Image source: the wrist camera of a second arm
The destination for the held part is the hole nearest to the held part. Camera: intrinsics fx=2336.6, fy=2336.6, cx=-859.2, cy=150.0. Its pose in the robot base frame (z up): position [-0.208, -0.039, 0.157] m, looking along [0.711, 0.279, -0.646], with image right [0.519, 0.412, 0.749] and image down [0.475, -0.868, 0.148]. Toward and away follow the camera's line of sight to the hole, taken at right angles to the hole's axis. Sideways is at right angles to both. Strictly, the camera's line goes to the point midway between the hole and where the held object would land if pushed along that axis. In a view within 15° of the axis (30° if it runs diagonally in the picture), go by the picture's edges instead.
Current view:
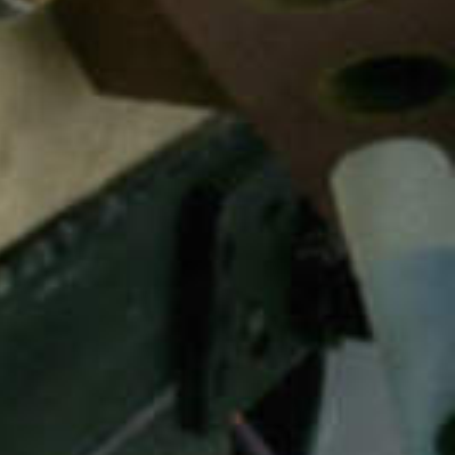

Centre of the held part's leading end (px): [388, 163]
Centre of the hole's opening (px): [388, 85]
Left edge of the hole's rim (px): [324, 95]
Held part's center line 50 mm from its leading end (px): [449, 389]
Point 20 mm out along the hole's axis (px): [404, 171]
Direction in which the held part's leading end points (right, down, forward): [0.07, -0.83, 0.55]
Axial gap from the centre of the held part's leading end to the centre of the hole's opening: 19 mm
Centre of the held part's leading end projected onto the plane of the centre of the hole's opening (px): [374, 83]
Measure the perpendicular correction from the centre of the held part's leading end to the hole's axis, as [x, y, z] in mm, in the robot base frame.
[1.9, 0.9, 2.2]
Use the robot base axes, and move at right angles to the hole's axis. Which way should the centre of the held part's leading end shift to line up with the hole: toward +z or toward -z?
+z
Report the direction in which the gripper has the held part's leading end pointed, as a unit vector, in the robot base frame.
[0.03, 0.90, -0.43]
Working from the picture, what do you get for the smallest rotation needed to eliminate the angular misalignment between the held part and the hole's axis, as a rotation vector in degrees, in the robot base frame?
[4, 1, 2]
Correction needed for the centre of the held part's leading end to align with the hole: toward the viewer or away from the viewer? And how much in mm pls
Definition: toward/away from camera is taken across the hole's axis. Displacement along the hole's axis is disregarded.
Away, 2 mm
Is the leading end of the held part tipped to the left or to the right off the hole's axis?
Left
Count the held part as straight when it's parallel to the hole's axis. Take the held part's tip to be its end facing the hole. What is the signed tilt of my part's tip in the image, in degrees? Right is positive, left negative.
-4°
